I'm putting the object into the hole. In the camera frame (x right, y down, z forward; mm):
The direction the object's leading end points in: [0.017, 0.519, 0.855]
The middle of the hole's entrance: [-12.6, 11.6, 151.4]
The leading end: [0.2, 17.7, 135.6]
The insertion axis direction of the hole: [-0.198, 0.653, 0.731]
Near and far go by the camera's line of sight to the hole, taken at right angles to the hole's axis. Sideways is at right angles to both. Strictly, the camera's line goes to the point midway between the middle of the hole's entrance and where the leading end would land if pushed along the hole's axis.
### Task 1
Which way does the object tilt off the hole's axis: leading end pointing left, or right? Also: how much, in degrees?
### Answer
right, 10°
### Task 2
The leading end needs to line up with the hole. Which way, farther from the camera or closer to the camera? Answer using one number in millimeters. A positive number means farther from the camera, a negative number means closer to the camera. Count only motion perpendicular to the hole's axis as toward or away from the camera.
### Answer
+12.5
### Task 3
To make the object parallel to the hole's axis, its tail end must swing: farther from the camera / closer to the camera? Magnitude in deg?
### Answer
farther, 13°
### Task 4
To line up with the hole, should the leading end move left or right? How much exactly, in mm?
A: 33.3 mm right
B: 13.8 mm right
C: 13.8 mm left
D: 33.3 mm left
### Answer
C
